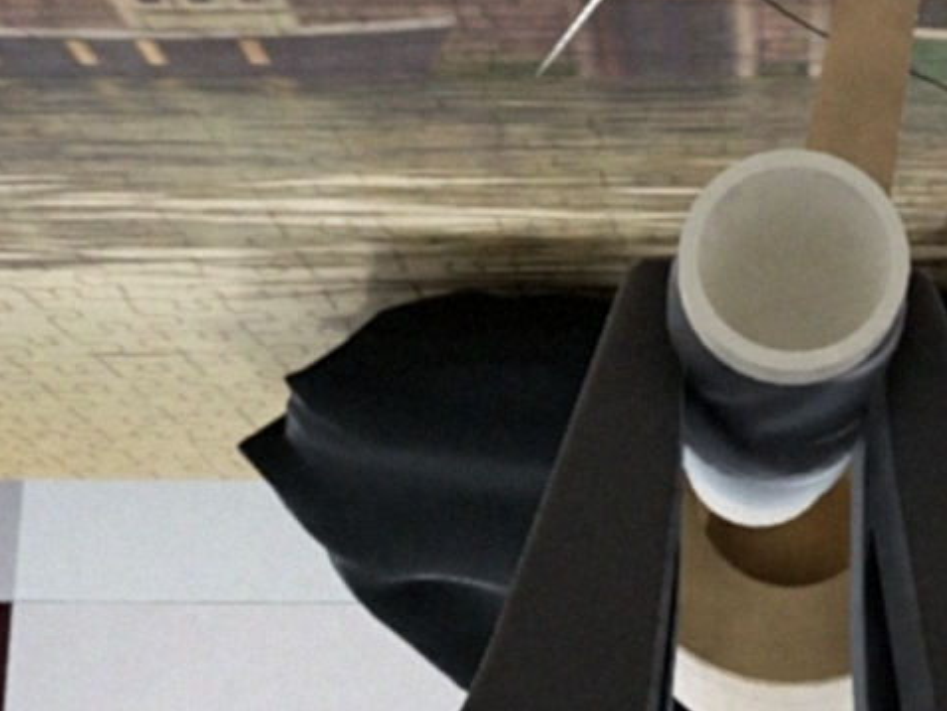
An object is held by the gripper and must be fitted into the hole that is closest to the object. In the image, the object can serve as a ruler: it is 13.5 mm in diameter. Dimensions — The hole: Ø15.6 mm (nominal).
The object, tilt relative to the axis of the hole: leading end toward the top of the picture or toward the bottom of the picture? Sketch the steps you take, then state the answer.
Leading end at (758, 451)
50 mm back along its center line: (792, 270)
If it were straight, that would be at (761, 197)
The difference has a component of 71.5 px toward the bottom of the picture
At about 17.91 px/mm, that's 71.5 / 17.91 = 4.0 mm
Its back end leans asin(4.0 / 50) = 5° that way, so its leading end points toward the top of the picture
Answer: up
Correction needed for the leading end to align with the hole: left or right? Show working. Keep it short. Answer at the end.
Leading end at (758, 451), hole at (790, 493)
Gap along the axis ≈ 9.3 mm
Pushed straight in, it lands at (758, 481)
Its miss has a component of 32.4 px left
Scale that way ≈ 12.0 px/mm
Offset = 32.4 / 12.0 = 2.7 mm
Answer: right
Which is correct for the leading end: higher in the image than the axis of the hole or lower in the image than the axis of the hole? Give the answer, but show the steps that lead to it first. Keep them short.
Leading end at (758, 451), hole at (790, 493)
Gap along the axis ≈ 9.3 mm
Pushed straight in, it lands at (758, 481)
Its miss has a component of 12.7 px toward the top of the picture
Scale that way ≈ 11.7 px/mm
Offset = 12.7 / 11.7 = 1.1 mm
Answer: higher
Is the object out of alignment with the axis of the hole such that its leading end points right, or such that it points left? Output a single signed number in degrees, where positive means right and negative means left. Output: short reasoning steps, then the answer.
Leading end at (758, 451)
50 mm back along its center line: (792, 270)
If it were straight, that would be at (761, 197)
The difference has a component of 29.8 px right
At about 19.34 px/mm, that's 29.8 / 19.34 = 1.5 mm
Its back end leans asin(1.5 / 50) = 2° that way, so its leading end points left
Answer: -2
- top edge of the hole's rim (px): (789, 403)
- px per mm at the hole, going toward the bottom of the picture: 11.7
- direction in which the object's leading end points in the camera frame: [-0.02, 0.26, 0.97]
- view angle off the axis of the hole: 14 degrees
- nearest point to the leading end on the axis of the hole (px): (793, 465)
